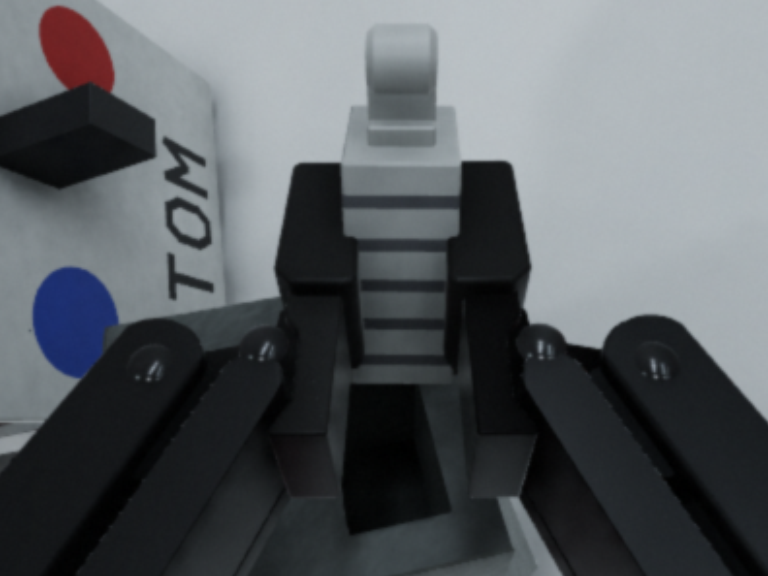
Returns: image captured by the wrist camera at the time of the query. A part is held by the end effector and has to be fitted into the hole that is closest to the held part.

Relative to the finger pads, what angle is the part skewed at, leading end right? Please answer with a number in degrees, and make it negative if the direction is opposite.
-1
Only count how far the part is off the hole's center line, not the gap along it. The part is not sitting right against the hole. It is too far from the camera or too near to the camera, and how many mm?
Too far from the camera, by 6.7 mm.
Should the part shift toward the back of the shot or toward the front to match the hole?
Toward the front
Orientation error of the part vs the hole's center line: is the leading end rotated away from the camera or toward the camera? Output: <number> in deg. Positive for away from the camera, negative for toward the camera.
-14
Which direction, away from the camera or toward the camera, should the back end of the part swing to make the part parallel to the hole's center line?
Toward
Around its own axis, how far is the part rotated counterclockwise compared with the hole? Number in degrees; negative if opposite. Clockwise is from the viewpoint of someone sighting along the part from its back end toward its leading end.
-13
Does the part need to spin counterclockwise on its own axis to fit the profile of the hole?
Yes
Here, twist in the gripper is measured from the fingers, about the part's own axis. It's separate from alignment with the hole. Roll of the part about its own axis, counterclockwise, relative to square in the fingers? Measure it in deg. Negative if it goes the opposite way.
-1
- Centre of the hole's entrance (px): (384,446)
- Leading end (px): (402,327)
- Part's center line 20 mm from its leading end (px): (402,195)
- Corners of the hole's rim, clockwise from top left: (324,388), (415,370), (452,512), (348,536)
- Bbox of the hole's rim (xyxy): [324, 370, 452, 536]
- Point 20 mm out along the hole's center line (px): (380,375)
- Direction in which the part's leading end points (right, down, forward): [0.00, 0.83, 0.55]
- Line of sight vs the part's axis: 48°
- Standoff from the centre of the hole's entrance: 20.4 mm
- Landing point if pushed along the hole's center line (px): (402,403)
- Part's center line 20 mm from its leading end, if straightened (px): (401,223)
